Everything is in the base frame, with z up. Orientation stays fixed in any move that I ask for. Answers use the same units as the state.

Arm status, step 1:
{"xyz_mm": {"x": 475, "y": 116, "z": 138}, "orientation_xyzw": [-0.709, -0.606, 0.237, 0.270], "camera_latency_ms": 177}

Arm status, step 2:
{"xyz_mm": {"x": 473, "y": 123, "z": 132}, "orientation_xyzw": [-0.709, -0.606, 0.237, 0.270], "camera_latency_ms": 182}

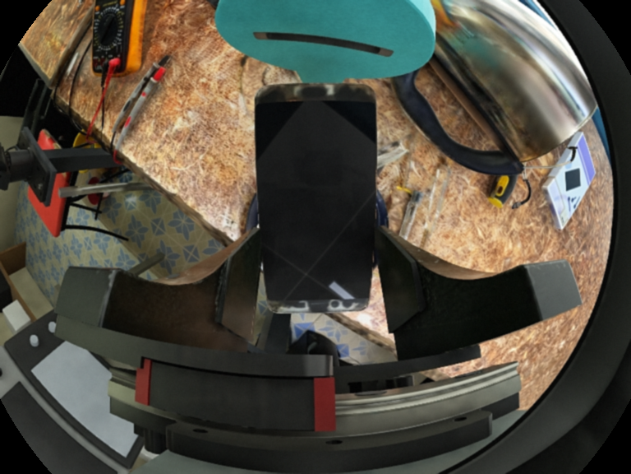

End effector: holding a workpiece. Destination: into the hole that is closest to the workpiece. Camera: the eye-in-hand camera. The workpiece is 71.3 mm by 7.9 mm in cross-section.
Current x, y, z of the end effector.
{"x": 473, "y": 123, "z": 132}
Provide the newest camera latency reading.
182 ms
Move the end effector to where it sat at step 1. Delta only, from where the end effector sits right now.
{"x": 2, "y": -7, "z": 6}
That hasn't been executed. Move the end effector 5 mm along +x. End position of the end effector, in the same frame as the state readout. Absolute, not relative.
{"x": 478, "y": 123, "z": 132}
